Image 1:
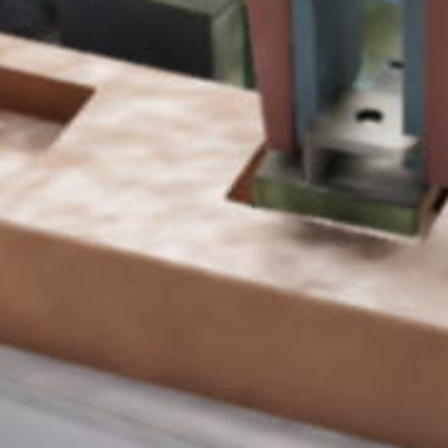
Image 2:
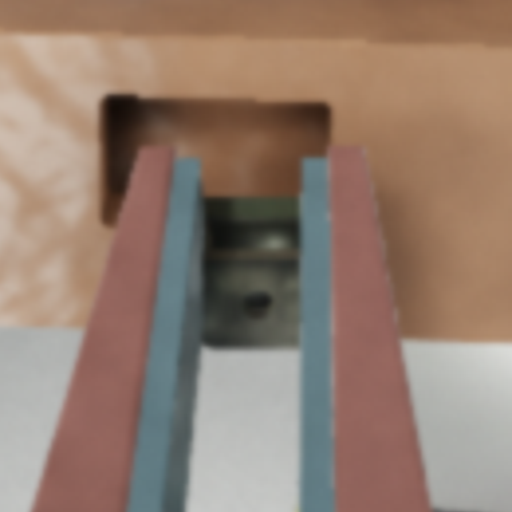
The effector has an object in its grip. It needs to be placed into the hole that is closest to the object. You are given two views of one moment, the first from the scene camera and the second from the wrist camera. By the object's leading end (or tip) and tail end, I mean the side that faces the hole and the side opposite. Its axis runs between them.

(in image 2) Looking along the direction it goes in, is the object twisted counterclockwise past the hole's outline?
Yes.

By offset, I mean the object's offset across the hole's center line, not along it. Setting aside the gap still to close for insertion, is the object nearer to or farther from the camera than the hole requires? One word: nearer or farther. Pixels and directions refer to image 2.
farther

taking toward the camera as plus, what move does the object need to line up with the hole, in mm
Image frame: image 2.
+7.8 mm

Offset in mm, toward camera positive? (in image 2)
-7.8 mm

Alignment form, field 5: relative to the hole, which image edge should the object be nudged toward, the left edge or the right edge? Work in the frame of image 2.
Left edge
